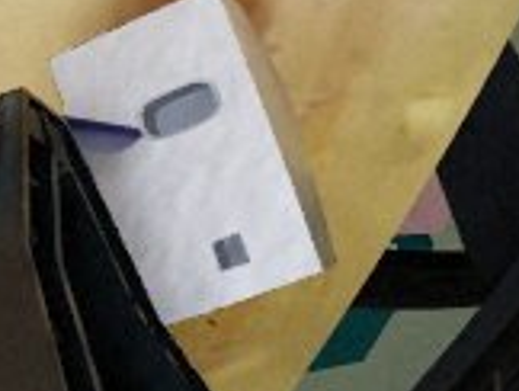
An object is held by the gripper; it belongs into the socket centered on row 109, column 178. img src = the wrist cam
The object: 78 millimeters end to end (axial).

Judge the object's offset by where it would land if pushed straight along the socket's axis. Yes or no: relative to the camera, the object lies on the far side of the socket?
Yes
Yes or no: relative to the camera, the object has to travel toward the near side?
Yes
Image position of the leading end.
[125, 142]
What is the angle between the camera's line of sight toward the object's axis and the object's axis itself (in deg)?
22°
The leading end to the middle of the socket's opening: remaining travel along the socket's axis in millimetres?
6 mm
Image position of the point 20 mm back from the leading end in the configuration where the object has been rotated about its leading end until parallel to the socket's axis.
[91, 135]
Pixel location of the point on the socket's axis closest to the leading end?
[171, 107]
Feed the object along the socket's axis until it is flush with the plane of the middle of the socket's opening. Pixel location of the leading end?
[134, 143]
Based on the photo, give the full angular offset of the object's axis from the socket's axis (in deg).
4°
